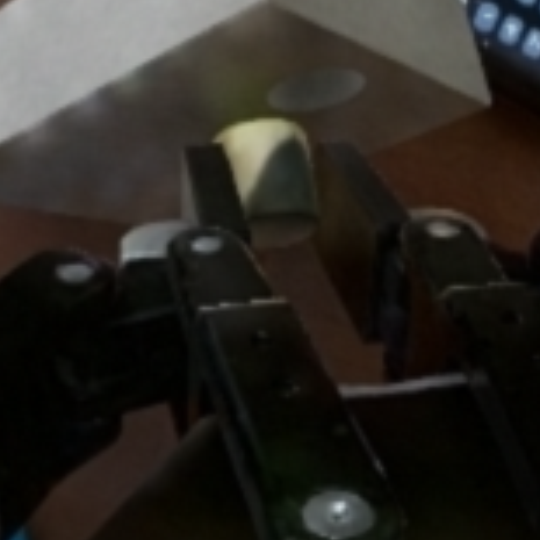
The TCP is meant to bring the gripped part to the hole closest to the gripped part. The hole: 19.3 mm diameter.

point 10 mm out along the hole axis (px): (325, 139)
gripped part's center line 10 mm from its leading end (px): (264, 185)
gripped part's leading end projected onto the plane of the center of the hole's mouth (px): (252, 107)

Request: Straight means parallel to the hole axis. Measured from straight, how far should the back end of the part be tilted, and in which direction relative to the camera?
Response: 6.5°, away from the camera

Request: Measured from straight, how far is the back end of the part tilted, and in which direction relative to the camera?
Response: 6.5°, toward the camera

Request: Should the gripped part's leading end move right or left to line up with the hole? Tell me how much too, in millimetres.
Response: 12.7 mm right

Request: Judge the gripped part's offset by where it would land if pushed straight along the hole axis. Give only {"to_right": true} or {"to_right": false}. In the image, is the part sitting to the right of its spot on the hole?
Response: {"to_right": false}

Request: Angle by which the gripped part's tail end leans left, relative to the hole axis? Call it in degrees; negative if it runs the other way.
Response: 0.8
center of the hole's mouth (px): (316, 90)

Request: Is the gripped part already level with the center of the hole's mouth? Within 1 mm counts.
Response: no
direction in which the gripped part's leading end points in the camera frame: [-0.08, -0.87, 0.48]
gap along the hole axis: 6.6 mm

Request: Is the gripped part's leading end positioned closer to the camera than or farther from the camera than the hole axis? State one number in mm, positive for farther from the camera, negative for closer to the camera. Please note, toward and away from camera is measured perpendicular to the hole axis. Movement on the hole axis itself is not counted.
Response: 2.2
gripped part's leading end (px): (257, 138)
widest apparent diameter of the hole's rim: 100 px
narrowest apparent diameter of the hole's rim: 38 px
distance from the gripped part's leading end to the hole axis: 12.9 mm
